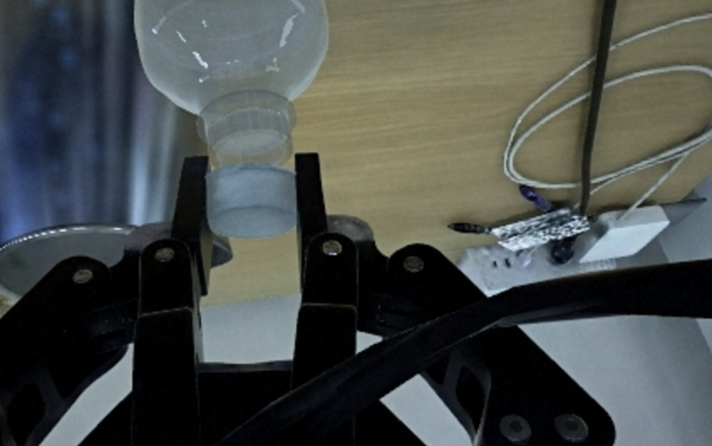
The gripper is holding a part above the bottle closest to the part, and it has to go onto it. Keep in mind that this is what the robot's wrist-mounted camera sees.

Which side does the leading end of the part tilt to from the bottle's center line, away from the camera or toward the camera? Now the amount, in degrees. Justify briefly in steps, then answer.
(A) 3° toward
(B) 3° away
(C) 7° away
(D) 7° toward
If it were straight, the part would be seen about 59° from end-on
It's seen about 66° from end-on
Its rear end leans 66 - 59 = 7° away from the camera, so its leading end points toward the camera
=> D
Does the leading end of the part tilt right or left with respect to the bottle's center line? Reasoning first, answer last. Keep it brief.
Leading end at [251, 184]
10 mm back along its center line: [252, 216]
If it were straight, that would be at [256, 214]
The difference has a component of 4.0 px left
At about 3.59 px/mm, that's 4.0 / 3.59 = 1.1 mm
Its rear end leans asin(1.1 / 10) = 6° that way, so its leading end points right
=> right
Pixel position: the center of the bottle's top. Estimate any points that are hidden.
[252, 154]
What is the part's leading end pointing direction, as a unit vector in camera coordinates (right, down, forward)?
[-0.05, -0.92, 0.38]
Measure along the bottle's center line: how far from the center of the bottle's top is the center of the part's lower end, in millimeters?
11.4 mm
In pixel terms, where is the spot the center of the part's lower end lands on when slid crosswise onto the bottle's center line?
[257, 187]
